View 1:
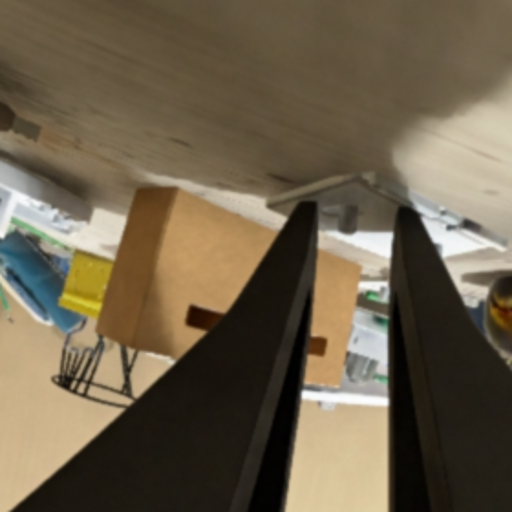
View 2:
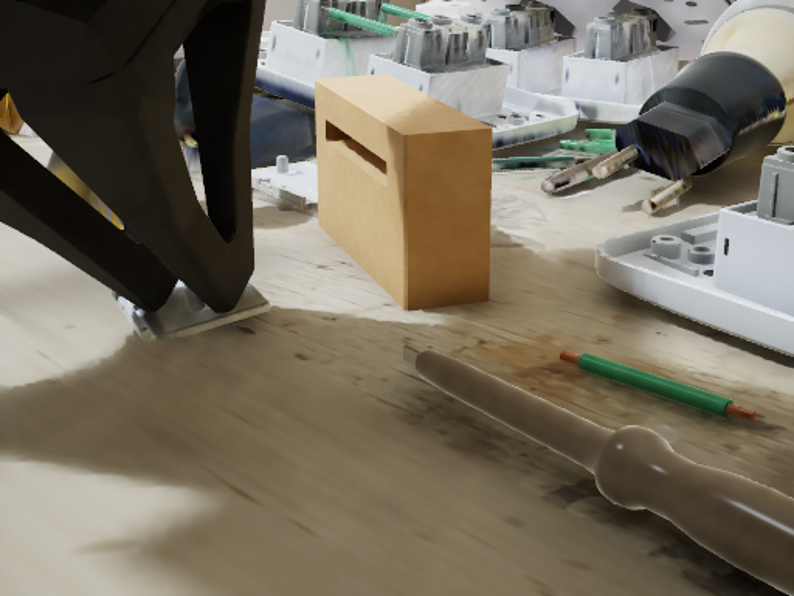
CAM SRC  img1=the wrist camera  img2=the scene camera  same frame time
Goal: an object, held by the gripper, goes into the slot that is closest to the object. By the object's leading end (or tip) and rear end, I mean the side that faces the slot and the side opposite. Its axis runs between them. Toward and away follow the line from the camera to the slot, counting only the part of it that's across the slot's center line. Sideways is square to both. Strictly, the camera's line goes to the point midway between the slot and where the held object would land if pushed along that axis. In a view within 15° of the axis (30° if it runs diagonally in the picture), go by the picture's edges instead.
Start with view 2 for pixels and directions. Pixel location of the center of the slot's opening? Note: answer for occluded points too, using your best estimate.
(354, 150)
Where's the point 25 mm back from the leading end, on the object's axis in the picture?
(129, 306)
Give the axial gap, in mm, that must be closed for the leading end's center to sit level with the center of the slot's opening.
29.3 mm
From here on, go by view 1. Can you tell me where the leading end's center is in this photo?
(343, 237)
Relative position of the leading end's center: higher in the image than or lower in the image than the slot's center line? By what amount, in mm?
higher, 24.2 mm
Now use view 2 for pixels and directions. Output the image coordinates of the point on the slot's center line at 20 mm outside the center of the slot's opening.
(267, 158)
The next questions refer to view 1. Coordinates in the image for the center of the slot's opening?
(263, 334)
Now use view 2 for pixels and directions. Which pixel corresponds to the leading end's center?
(241, 275)
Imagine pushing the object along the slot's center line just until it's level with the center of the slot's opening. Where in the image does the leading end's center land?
(369, 261)
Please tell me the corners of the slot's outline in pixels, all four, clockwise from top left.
(325, 118), (386, 162), (387, 188), (325, 141)
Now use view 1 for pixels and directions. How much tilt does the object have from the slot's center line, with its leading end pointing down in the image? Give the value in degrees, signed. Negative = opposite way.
9
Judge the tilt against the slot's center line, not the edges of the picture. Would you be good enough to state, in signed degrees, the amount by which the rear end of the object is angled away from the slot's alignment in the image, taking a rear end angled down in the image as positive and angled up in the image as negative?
-9°
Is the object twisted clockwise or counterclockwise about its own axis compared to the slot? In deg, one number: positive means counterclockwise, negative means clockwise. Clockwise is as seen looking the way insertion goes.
0
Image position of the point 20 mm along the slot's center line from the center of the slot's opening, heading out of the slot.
(323, 345)
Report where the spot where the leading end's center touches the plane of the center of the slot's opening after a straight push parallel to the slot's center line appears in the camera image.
(252, 235)
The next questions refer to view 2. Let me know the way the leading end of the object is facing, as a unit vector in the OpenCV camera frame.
[0.91, -0.27, 0.31]
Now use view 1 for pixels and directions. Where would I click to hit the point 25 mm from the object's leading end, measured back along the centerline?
(444, 212)
